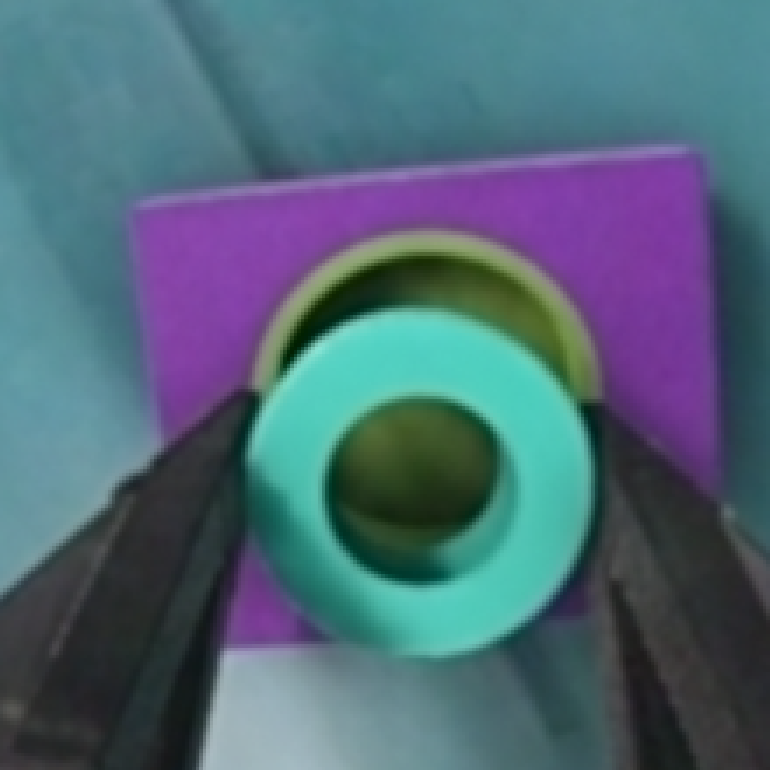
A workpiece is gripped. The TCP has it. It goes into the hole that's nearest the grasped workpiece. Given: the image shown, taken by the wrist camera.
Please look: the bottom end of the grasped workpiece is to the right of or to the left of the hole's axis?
Left
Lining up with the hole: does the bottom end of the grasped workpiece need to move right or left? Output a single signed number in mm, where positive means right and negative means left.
2.8
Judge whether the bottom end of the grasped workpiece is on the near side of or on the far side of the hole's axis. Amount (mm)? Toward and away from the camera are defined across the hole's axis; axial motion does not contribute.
6.3 mm to the far side
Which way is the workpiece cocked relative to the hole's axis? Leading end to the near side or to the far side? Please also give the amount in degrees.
6.7 deg to the far side
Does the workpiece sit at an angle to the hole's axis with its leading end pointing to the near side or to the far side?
Far side
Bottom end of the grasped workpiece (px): (414, 465)
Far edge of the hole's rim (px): (446, 553)
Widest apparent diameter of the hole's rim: 312 px
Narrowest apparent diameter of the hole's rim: 301 px
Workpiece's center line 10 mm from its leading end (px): (417, 478)
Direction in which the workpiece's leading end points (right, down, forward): [0.04, -0.06, 1.00]
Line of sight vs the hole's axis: 14.1 deg
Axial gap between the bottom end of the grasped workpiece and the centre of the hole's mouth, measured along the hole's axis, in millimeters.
Unclear from nearly end-on: roughly 0 to 10 mm. A side view would settle it.
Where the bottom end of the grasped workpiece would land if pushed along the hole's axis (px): (413, 452)
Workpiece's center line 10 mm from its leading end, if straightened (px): (417, 487)
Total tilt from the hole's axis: 6.9 deg
